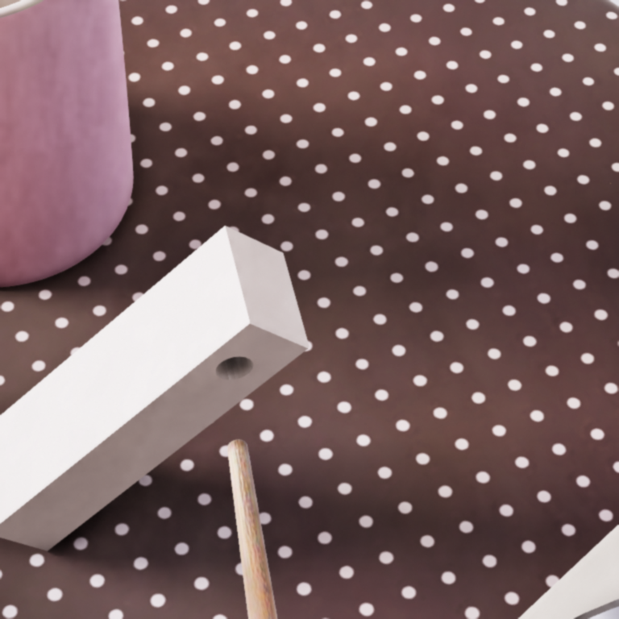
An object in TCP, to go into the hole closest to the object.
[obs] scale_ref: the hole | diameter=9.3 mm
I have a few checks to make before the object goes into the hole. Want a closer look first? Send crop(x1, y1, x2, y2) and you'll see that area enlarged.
crop(110, 290, 360, 540)
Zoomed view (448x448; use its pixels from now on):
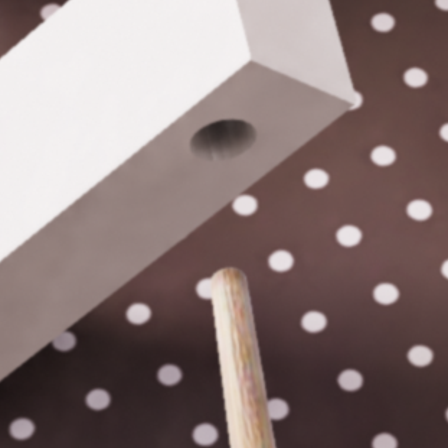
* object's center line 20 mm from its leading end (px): (245, 396)
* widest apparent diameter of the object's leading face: 36 px
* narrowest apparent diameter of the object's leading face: 23 px
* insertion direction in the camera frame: [-0.22, -0.78, 0.59]
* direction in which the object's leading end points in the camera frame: [-0.14, -0.71, 0.69]
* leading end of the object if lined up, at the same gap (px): (255, 272)
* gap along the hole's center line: 0.0219 m
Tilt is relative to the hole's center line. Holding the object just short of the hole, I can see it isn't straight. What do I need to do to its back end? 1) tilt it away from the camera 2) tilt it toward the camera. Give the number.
1
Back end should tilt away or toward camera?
away
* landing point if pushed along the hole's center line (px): (195, 145)
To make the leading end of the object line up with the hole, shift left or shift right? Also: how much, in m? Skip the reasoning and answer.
right, 0.0038 m
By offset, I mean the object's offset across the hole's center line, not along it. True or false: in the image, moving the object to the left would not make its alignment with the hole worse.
False
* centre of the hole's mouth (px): (223, 140)
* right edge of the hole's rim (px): (256, 131)
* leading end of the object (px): (227, 278)
